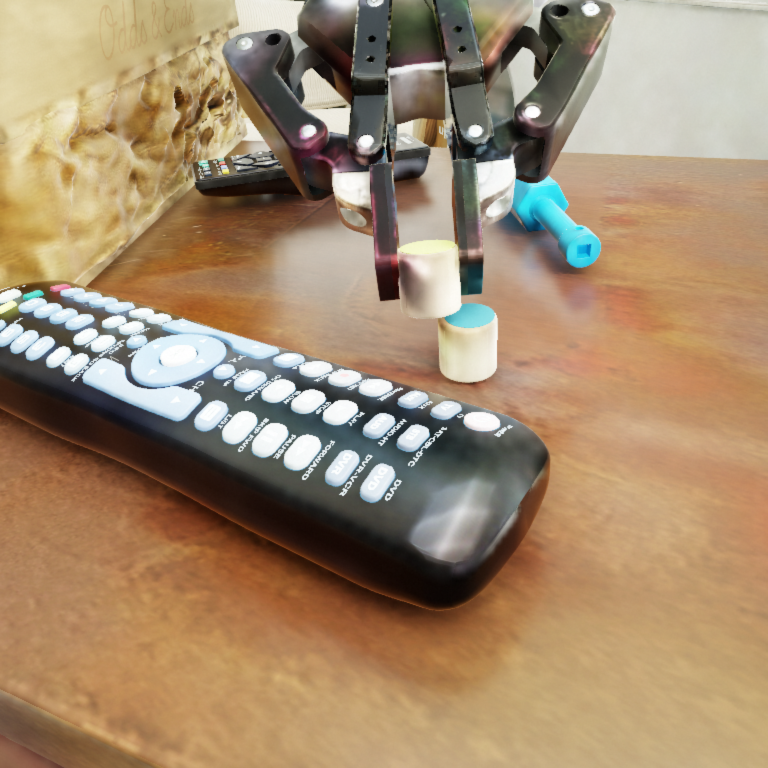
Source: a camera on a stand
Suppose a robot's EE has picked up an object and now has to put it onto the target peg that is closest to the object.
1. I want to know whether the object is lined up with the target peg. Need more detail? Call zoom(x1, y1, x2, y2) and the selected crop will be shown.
zoom(320, 190, 510, 380)
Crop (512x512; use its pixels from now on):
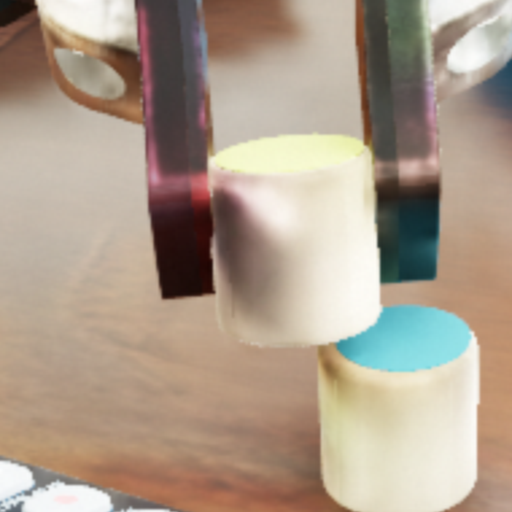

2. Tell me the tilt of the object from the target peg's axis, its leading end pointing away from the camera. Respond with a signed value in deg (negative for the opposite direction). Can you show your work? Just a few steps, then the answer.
If it were straight, the object would be seen about 63° from end-on
It's seen about 71° from end-on
Its upper end leans 71 - 63 = 8° away from the camera, so its leading end points toward the camera
=> -8

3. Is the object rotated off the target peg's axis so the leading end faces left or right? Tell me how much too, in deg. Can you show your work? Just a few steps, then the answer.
Leading end at (299, 321)
10 mm back along its center line: (293, 236)
If it were straight, that would be at (295, 240)
The difference has a component of 1.9 px left
At about 9.02 px/mm, that's 1.9 / 9.02 = 0.2 mm
Its upper end leans asin(0.2 / 10) = 1° that way, so its leading end points right
=> 1 degree right

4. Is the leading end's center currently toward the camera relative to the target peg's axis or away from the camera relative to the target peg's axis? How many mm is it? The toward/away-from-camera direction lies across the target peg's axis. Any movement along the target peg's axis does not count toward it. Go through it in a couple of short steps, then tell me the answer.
Leading end at (299, 321), target peg at (396, 339)
Gap along the axis ≈ 2.5 mm
Pushed straight on, it lands at (300, 340)
Its miss has a component of 2.8 px away from the camera
Scale that way ≈ 4.11 px/mm
Offset = 2.8 / 4.11 = 0.7 mm
=> 0.7 mm away

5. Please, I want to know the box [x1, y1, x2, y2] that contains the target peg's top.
[317, 303, 477, 378]

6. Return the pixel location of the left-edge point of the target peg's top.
(316, 343)

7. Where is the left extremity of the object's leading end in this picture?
(218, 326)

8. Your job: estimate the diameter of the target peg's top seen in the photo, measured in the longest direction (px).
160

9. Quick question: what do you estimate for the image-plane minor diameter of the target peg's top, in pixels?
74

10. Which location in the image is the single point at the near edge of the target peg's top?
(399, 378)

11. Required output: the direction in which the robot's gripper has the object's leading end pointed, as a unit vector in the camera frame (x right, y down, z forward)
[0.09, 0.90, 0.42]

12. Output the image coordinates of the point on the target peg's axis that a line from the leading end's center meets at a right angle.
(396, 320)

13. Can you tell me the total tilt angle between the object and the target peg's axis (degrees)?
8
